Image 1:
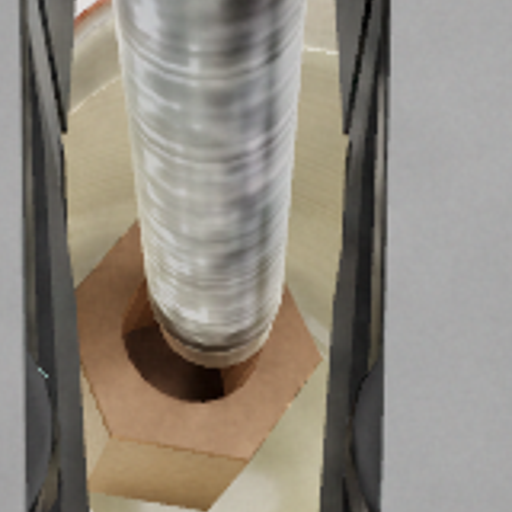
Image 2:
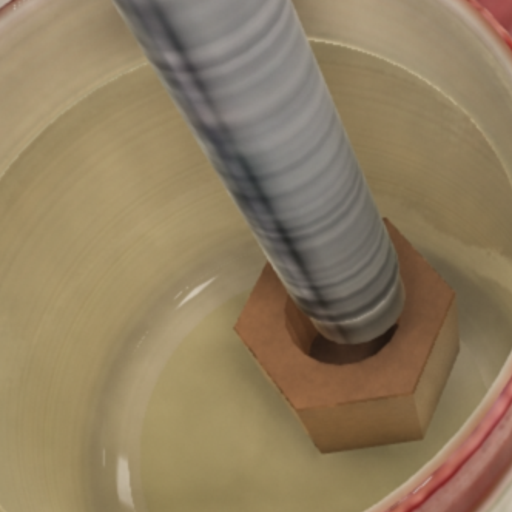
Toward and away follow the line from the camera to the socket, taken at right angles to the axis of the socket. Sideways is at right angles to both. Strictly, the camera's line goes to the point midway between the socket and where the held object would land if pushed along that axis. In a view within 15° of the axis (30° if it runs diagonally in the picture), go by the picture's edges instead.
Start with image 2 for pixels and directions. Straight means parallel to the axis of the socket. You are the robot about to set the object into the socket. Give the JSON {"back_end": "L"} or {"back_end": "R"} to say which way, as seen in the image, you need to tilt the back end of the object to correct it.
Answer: {"back_end": "R"}
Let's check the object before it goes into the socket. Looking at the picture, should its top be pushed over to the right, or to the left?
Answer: Right
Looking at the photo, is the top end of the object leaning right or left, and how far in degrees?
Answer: Left, 6°
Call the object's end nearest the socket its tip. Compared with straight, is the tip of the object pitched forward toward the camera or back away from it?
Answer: The tip is pitched forward toward the camera.
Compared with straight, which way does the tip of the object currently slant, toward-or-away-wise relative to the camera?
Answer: Toward the camera
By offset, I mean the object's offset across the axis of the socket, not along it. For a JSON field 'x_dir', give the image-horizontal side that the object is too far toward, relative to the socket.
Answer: right
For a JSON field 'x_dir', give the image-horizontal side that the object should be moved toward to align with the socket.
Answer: left
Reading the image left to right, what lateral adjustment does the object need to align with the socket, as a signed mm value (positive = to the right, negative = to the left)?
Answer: -2.9 mm
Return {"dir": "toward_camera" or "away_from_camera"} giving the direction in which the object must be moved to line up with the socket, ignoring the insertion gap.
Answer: {"dir": "away_from_camera"}
